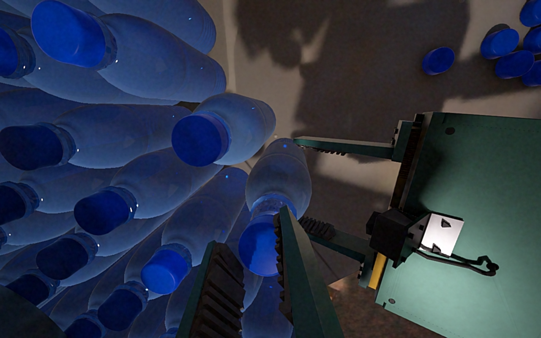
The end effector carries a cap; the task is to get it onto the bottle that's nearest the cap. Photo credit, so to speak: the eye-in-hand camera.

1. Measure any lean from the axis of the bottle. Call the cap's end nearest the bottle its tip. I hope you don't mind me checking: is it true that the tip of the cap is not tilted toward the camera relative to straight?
Yes
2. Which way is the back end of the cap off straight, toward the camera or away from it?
Toward the camera, by 10°.
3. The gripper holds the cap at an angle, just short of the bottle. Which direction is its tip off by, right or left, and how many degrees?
Right, 6 degrees
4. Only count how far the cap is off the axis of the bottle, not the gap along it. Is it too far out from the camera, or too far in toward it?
Too far out from the camera, 3.0 mm.
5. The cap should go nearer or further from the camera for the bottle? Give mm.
Nearer, 3.0 mm.
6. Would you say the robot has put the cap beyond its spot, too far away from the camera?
Yes
